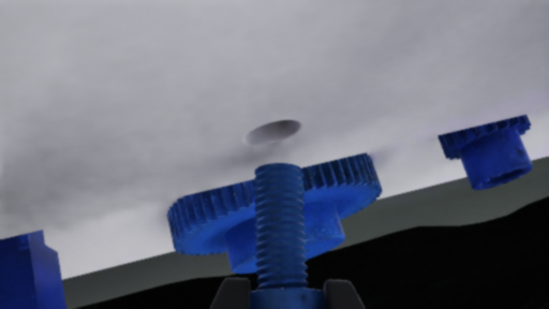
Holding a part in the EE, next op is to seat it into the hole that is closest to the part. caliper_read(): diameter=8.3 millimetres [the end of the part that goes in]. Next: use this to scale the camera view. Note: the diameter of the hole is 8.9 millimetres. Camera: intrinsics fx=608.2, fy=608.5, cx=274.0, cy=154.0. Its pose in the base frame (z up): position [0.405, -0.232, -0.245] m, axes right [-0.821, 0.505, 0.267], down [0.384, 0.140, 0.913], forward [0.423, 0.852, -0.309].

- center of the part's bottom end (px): [278, 170]
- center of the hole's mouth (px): [272, 134]
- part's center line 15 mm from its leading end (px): [282, 260]
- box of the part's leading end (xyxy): [254, 162, 303, 177]
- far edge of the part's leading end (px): [280, 178]
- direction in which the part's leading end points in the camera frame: [-0.03, -0.94, 0.33]
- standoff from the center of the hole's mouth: 4.2 mm
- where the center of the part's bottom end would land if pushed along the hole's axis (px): [272, 147]
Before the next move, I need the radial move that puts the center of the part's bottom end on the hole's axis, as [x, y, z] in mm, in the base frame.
[-3.4, -5.4, 0.0]
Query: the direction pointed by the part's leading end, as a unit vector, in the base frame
[-0.19, 0.14, -0.97]
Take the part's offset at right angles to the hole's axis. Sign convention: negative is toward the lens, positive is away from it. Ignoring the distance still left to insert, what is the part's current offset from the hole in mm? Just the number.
6.3
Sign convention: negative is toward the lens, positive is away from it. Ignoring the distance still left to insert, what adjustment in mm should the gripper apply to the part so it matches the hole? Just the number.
-6.3
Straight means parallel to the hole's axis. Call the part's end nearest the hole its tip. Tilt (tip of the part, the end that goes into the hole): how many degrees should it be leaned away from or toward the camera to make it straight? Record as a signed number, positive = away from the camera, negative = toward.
-2.2°
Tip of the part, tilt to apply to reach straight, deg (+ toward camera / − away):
2.2°
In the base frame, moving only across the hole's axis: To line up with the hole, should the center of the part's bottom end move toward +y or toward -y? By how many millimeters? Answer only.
5.4 mm -y
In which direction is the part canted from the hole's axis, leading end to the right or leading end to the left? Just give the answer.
right
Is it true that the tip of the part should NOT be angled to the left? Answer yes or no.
no
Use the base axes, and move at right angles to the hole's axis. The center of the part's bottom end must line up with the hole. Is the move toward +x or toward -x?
-x
